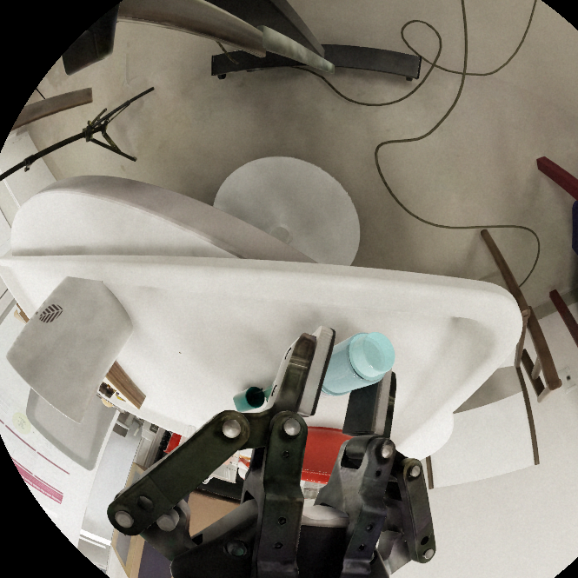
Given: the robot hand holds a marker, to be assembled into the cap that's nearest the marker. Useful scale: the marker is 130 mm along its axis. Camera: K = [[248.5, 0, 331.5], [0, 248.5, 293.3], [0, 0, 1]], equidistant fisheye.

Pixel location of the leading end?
(271, 395)
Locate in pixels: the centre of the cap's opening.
(255, 397)
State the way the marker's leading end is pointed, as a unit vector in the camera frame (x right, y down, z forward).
[-0.50, 0.46, 0.73]
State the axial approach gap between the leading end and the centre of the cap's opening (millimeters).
9.9 mm
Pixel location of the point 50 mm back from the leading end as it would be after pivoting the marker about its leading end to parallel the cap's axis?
(310, 380)
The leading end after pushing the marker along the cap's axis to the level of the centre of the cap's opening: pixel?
(265, 397)
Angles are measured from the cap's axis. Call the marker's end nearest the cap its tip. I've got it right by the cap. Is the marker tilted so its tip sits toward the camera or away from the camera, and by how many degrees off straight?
Tip away from the camera, 14°
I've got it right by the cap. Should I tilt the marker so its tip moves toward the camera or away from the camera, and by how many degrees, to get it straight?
Tip toward the camera, 14°
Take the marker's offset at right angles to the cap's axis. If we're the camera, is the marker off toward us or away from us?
away from us
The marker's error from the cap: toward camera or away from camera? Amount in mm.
Away from camera, 9.3 mm.
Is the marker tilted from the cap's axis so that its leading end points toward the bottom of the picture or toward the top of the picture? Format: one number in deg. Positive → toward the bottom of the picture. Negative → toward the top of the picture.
0
